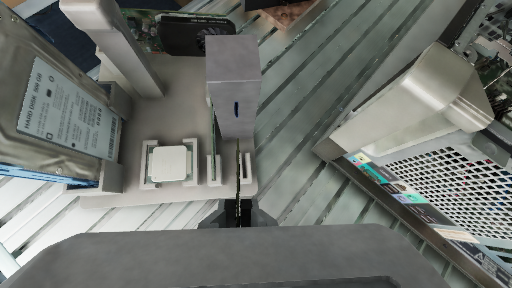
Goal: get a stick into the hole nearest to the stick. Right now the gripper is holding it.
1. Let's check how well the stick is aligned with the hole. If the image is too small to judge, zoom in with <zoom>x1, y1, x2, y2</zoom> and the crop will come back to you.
<zoom>130, 50, 350, 270</zoom>
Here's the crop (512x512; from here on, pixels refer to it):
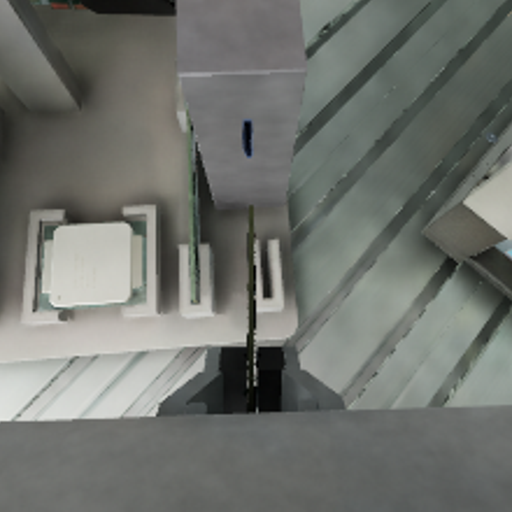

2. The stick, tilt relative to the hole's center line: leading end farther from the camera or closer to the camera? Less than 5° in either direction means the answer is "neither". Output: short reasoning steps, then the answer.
If it were straight, the stick would be seen about 73° from end-on
It's seen about 74° from end-on
Its tail end leans 74 - 73 = 1° farther from the camera, so its leading end points closer to the camera
=> neither

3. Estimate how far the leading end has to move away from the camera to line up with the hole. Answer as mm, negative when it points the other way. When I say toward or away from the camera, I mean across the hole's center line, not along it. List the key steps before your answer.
Leading end at [251, 217], hole at [247, 140]
Gap along the axis ≈ 33.2 mm
Pushed straight in, it lands at [246, 138]
Its miss has a component of 1.8 px closer to the camera
Scale that way ≈ 1.12 px/mm
Offset = 1.8 / 1.12 = 1.6 mm
=> +1.6

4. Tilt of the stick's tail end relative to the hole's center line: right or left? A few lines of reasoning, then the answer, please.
Leading end at [251, 217]
50 mm back along its center line: [251, 354]
If it were straight, that would be at [261, 353]
The difference has a component of 10.1 px left
At about 2.87 px/mm, that's 10.1 / 2.87 = 3.5 mm
Its tail end leans asin(3.5 / 50) = 4° that way, so its leading end points right
=> left

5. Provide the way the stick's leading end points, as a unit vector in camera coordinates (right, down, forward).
[-0.02, -0.96, 0.28]

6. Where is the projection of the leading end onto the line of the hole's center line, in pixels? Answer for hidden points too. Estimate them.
[253, 219]
